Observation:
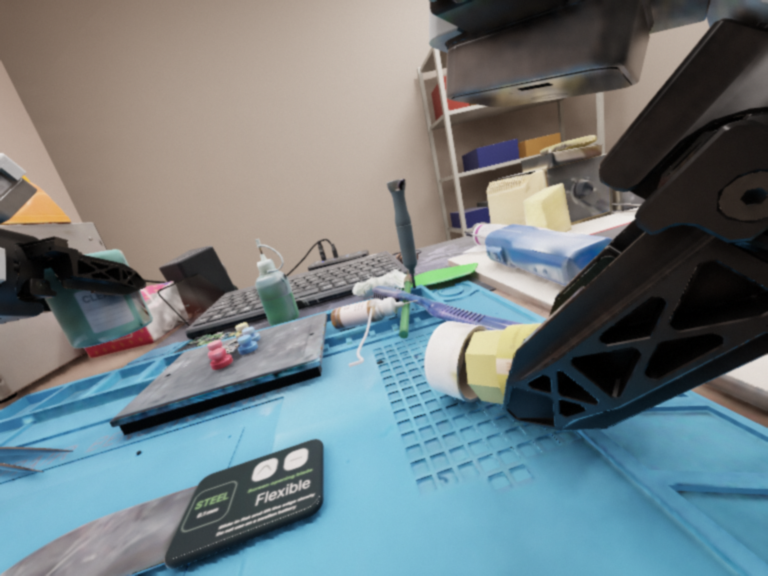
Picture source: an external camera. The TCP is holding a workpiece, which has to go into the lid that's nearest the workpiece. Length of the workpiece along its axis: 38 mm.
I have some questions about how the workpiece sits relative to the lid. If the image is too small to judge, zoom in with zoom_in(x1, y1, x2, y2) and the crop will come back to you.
zoom_in(390, 280, 550, 440)
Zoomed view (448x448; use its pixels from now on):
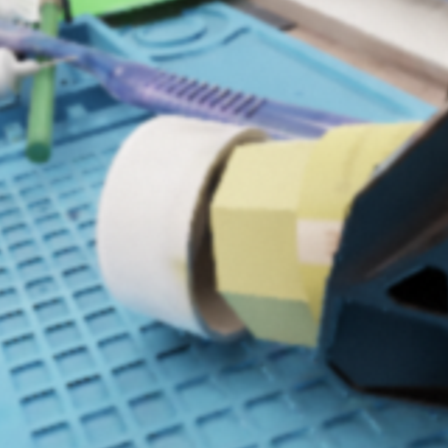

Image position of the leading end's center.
(266,235)

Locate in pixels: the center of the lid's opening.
(243,234)

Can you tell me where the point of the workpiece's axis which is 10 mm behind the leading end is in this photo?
(327,238)

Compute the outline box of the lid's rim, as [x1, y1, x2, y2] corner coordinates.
[191, 136, 287, 334]

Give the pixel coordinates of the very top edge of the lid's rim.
(261,137)

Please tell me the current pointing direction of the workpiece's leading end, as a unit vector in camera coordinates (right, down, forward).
[-0.65, 0.14, 0.75]

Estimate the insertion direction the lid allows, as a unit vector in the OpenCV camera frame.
[-0.71, -0.06, 0.71]

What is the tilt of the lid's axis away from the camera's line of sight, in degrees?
64°

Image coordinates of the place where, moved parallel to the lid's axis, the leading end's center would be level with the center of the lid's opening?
(235,227)

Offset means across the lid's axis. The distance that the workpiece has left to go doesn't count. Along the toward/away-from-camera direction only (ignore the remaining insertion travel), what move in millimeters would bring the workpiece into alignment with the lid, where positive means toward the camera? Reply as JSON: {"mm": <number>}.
{"mm": -3.0}

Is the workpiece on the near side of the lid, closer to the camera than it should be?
Yes

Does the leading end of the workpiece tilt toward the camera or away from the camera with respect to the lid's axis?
Away

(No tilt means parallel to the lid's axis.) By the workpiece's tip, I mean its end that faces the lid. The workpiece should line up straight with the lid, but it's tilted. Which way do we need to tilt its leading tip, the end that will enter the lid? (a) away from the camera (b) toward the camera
b

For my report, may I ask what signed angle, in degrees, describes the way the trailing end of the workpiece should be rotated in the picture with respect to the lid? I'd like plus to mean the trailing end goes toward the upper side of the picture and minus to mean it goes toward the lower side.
-10°

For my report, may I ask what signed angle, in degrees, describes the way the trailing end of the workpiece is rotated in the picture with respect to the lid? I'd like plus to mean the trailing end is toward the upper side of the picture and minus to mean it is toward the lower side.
+10°
